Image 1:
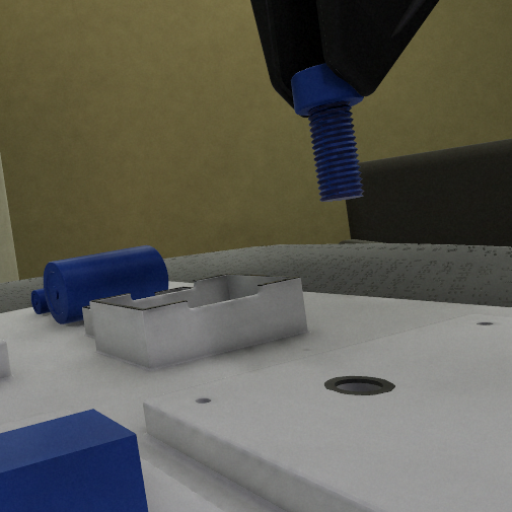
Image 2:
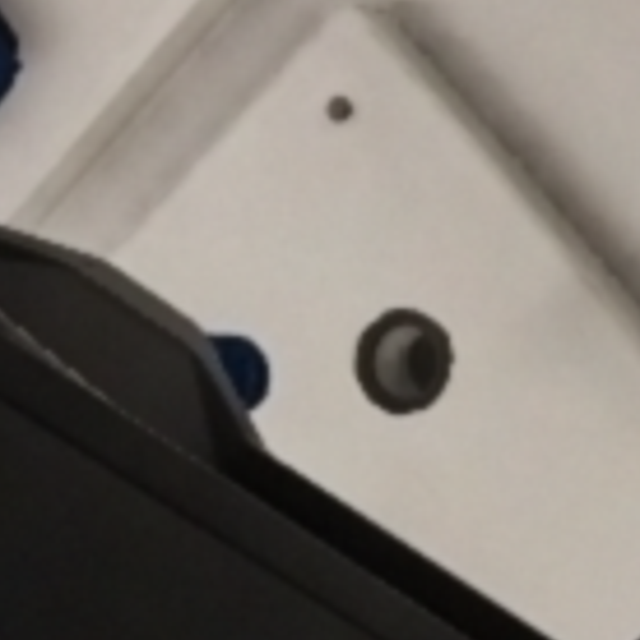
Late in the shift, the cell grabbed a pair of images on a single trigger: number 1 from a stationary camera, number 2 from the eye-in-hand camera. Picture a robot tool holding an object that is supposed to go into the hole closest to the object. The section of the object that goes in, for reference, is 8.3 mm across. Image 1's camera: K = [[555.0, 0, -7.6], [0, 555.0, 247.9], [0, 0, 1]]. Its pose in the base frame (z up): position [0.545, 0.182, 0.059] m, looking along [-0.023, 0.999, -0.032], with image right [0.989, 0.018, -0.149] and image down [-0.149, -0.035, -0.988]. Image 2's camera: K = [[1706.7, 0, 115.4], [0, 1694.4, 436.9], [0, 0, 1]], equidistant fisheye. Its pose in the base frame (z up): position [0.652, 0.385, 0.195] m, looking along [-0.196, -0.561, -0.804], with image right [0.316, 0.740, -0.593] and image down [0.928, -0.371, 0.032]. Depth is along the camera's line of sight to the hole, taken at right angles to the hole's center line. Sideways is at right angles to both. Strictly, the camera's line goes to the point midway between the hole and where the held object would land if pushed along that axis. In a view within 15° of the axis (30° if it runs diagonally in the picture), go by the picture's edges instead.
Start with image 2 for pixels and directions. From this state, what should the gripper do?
Swing the object's back end 6° further from the camera, pivoting on its leading end. Shift the object 1.6 mm toward the top of the picture and 1.5 mm further from the camera. Then push it straight in.

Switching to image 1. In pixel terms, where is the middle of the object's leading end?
(341, 198)

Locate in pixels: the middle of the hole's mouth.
(358, 385)

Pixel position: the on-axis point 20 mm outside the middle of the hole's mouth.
(346, 293)

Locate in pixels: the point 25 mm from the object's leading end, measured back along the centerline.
(326, 84)

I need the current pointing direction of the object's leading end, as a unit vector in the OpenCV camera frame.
[0.10, 0.99, -0.06]

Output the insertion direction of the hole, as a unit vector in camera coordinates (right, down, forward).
[0.15, 0.99, 0.03]

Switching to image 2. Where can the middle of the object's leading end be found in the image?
(232, 375)

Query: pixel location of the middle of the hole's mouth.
(402, 361)

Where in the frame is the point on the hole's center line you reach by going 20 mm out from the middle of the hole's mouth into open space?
(319, 360)

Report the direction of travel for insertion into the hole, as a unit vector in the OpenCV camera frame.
[0.59, -0.03, 0.80]

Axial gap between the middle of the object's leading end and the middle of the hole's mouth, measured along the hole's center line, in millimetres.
40.0 mm

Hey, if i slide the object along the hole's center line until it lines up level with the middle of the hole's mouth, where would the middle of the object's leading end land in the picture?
(414, 375)

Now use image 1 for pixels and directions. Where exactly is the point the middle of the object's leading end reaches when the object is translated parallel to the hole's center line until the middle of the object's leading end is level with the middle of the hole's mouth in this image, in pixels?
(365, 382)

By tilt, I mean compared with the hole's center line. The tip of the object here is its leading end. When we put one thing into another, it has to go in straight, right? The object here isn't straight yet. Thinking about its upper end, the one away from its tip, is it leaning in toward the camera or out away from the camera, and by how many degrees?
Out away from the camera, 6 degrees.
